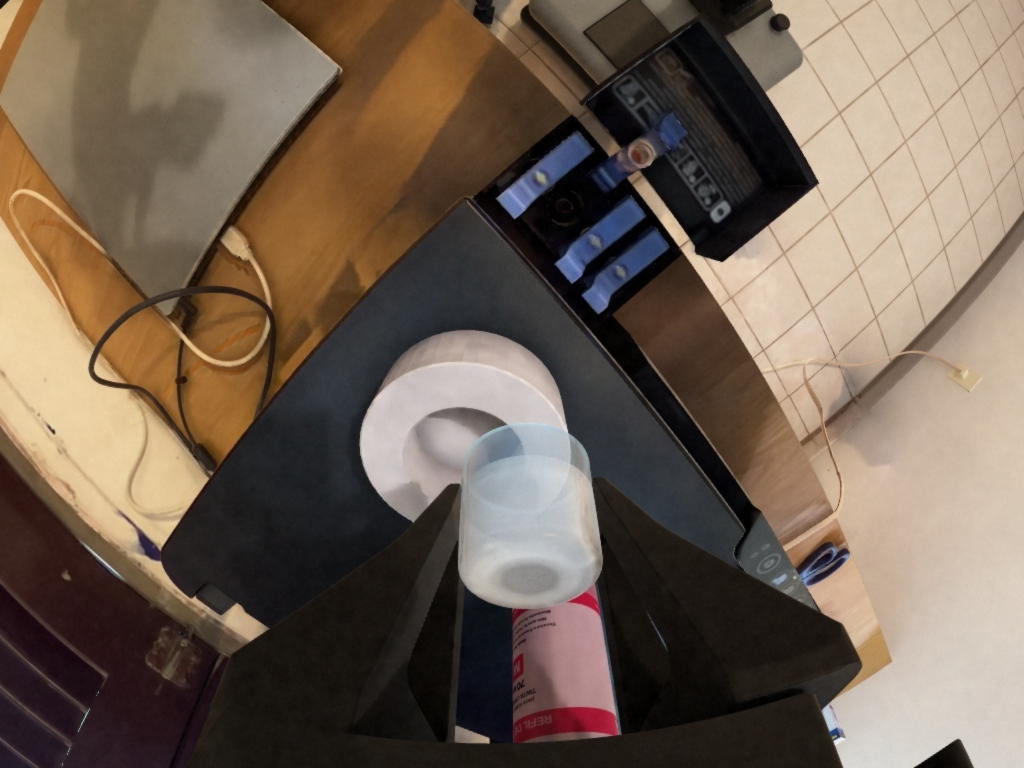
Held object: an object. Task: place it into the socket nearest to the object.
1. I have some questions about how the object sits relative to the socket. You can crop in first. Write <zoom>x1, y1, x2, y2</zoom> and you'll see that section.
<zoom>240, 220, 690, 670</zoom>
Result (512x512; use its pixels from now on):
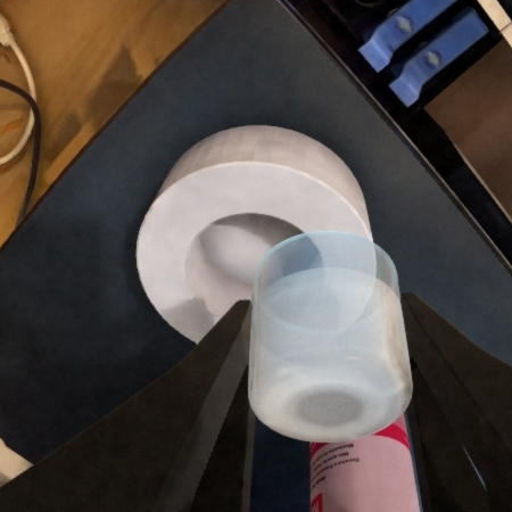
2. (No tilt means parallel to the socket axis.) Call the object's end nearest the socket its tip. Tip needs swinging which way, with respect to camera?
Away from the camera.
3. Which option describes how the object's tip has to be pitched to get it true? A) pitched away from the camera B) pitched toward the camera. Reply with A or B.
A
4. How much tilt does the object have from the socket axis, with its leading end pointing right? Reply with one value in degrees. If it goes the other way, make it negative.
-1.3
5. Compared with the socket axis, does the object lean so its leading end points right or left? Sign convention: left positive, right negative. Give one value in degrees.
1.3
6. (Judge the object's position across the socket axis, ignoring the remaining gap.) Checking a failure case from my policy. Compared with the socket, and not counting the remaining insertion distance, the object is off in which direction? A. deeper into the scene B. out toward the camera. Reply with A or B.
B
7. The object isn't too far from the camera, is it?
No, it isn't.
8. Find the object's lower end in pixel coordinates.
(325, 285)
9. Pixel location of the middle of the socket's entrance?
(254, 274)
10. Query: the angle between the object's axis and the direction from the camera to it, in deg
44.7°
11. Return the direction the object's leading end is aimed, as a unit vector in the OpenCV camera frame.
[-0.01, -0.56, 0.83]
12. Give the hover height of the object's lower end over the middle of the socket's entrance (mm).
14.0 mm
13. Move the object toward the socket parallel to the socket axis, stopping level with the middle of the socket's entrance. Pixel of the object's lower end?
(323, 254)
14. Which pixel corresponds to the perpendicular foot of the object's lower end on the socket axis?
(249, 307)
